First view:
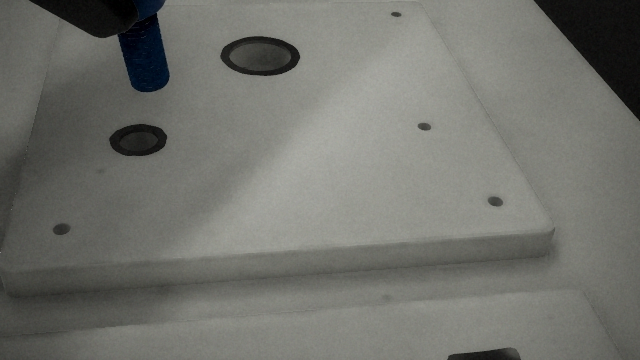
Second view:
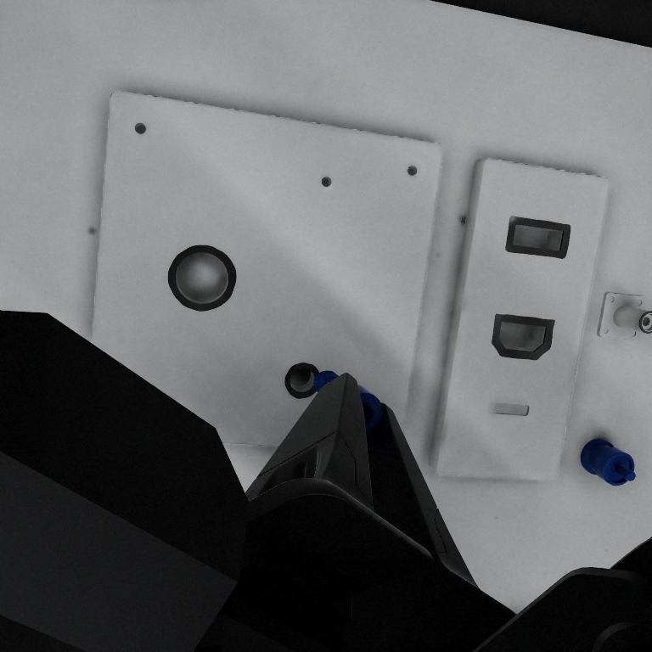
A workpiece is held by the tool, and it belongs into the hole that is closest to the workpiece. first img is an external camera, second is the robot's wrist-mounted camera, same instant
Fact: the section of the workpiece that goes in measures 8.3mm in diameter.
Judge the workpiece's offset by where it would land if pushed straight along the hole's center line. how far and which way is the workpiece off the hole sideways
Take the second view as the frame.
5 mm right
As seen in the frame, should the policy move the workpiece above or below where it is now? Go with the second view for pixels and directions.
Below
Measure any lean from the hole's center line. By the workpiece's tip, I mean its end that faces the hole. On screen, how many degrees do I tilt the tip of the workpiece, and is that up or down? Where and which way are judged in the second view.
6°, down
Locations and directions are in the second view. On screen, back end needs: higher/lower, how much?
Higher, 6°
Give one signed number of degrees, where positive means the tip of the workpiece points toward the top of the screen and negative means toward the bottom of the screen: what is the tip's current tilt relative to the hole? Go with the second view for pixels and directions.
6
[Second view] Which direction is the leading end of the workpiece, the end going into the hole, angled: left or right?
left
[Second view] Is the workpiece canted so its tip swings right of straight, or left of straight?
Left
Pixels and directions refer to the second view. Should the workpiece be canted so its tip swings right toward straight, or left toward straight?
Right
